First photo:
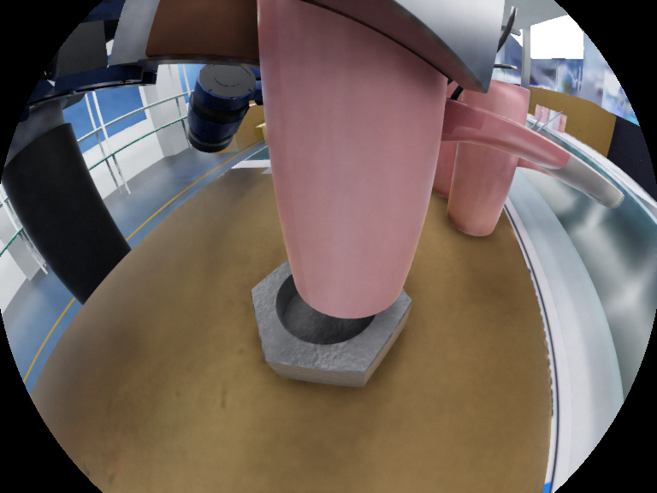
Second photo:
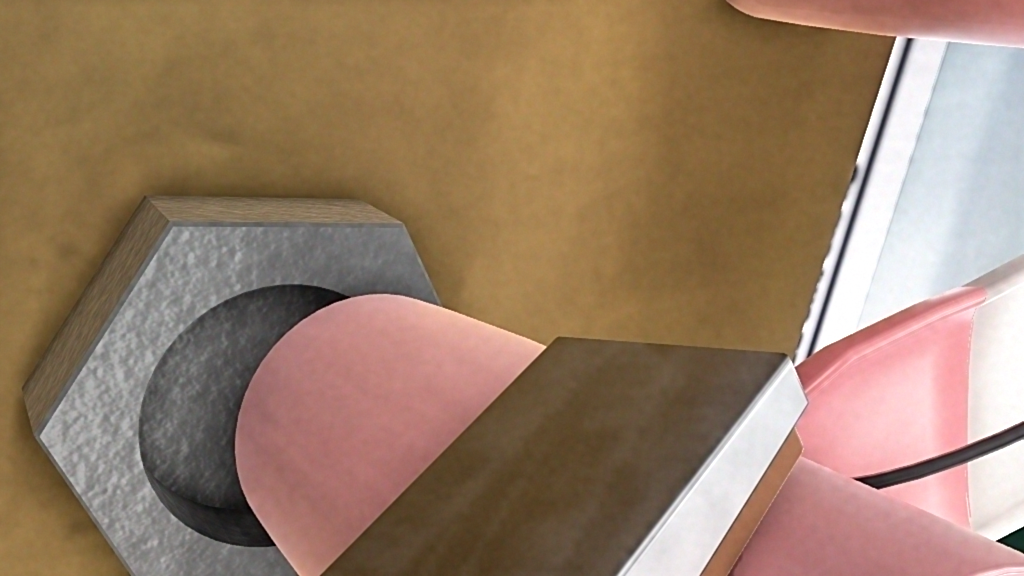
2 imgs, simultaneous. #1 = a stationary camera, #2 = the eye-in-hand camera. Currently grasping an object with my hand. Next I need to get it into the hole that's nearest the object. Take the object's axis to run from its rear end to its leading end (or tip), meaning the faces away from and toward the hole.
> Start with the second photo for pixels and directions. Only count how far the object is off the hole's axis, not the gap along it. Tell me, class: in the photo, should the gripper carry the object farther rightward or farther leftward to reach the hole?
It should carry it farther leftward.
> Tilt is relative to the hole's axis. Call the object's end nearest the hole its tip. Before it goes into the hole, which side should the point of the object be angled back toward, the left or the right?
It should be angled back toward the right.
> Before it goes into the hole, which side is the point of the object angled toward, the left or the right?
It's angled toward the left.
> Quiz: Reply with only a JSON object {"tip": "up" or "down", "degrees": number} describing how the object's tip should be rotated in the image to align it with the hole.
{"tip": "up", "degrees": 3}
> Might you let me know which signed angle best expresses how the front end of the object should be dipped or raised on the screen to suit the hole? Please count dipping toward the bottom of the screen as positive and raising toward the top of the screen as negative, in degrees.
-3°
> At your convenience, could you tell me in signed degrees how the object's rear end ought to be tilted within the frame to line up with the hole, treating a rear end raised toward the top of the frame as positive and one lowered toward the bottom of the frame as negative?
-3°
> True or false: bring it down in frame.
True
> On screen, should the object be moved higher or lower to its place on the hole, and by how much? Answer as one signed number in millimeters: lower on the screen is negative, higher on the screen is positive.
-1.2 mm
